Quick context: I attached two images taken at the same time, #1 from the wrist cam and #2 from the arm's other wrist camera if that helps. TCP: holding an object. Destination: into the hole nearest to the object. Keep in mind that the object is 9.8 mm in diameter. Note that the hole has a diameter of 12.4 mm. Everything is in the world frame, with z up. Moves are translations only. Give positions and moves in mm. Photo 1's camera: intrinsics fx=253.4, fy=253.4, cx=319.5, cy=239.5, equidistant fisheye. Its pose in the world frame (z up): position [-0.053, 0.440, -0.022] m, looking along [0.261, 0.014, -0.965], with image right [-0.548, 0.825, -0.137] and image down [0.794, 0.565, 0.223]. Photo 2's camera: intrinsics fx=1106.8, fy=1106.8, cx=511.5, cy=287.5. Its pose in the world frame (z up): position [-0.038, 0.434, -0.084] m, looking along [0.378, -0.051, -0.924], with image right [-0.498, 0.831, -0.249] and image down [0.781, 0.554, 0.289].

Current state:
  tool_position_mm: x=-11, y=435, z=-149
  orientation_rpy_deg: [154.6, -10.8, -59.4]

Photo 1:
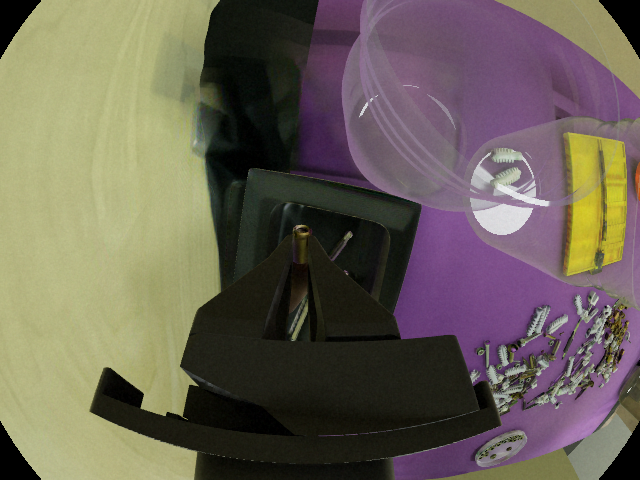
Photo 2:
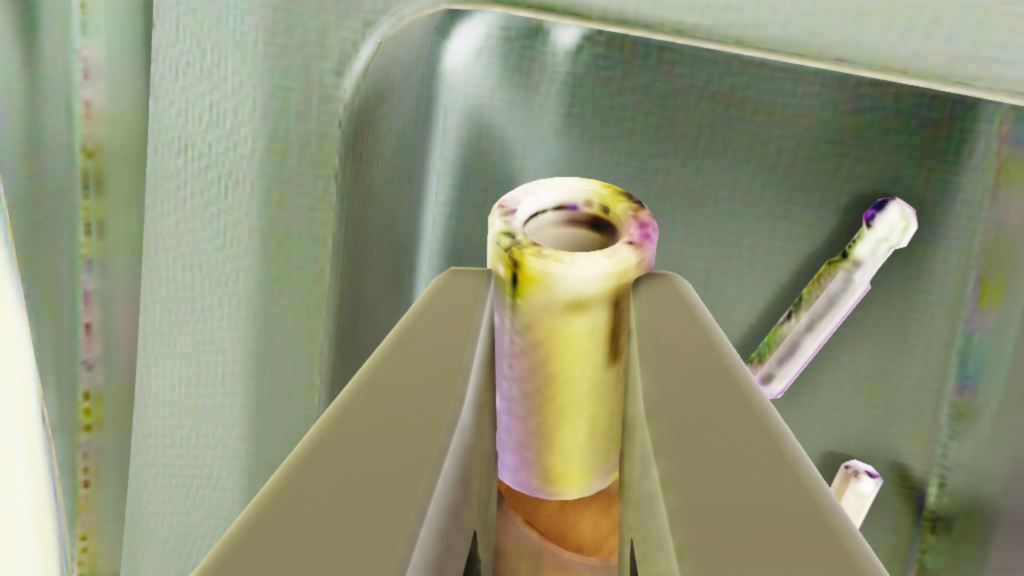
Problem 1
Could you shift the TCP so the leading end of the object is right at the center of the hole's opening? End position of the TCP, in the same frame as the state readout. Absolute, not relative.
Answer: x=-8, y=438, z=-152
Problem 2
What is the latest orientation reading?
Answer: [154.6, -10.8, -59.4]
